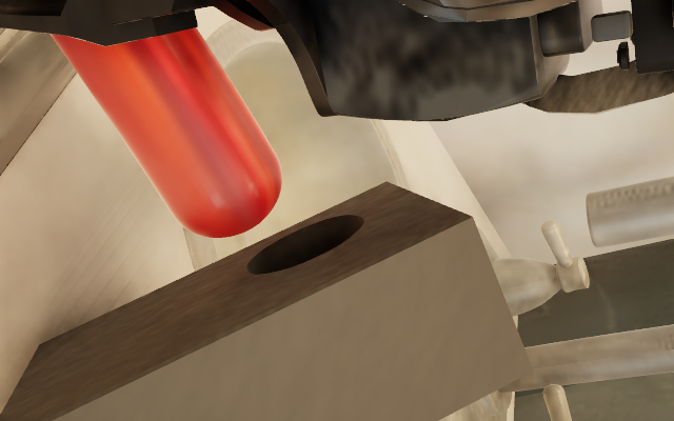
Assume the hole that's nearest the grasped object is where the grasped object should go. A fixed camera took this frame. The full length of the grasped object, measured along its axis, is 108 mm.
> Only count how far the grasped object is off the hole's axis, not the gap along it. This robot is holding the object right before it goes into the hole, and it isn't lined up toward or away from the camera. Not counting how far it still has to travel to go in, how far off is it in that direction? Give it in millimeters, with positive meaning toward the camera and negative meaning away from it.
-6.9 mm

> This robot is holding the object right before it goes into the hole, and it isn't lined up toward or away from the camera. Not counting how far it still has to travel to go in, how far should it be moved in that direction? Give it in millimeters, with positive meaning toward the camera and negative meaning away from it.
+6.9 mm

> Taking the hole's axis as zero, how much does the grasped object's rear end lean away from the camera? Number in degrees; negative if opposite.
+7

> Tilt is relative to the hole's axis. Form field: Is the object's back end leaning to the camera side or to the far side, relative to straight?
The back end leans 7° to the far side.

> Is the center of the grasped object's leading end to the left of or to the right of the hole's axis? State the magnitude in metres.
0.0080 m left

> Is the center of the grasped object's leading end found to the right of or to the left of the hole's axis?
Left

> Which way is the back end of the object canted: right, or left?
It's canted left.

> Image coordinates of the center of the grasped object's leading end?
(256, 225)

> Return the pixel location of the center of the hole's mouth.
(305, 243)

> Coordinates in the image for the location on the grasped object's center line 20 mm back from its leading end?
(202, 149)

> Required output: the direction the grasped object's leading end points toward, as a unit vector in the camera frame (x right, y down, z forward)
[0.57, 0.82, 0.10]

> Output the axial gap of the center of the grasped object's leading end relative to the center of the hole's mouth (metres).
0.0064

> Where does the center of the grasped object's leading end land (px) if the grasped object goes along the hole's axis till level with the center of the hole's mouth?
(268, 251)
